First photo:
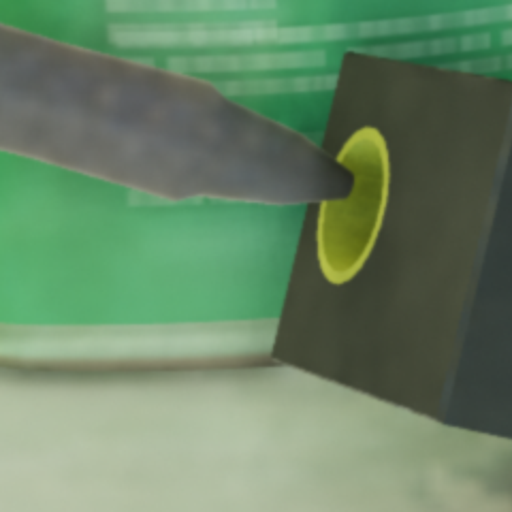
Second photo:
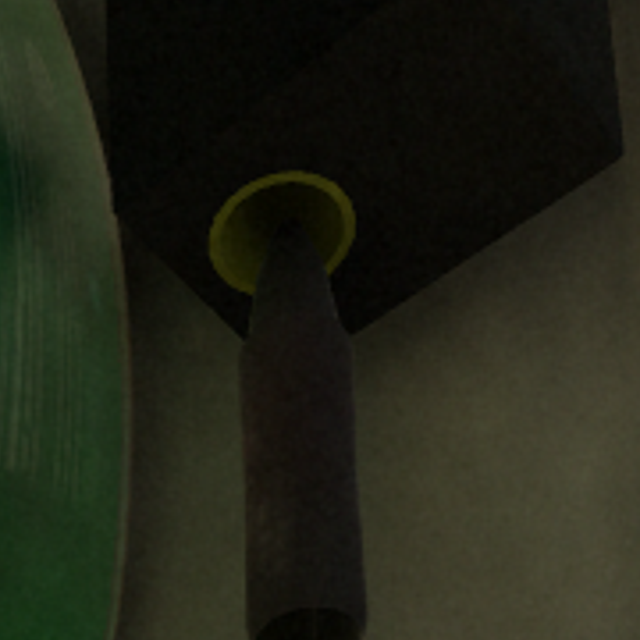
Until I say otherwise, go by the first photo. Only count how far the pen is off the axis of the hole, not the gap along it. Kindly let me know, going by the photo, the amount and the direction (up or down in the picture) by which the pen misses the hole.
Up, 1.7 mm

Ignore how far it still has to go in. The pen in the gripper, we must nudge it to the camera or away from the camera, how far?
Away from the camera, 1.9 mm.

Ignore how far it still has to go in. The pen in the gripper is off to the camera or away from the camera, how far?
To the camera, 1.9 mm.

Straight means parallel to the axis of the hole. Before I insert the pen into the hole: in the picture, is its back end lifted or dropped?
Lifted
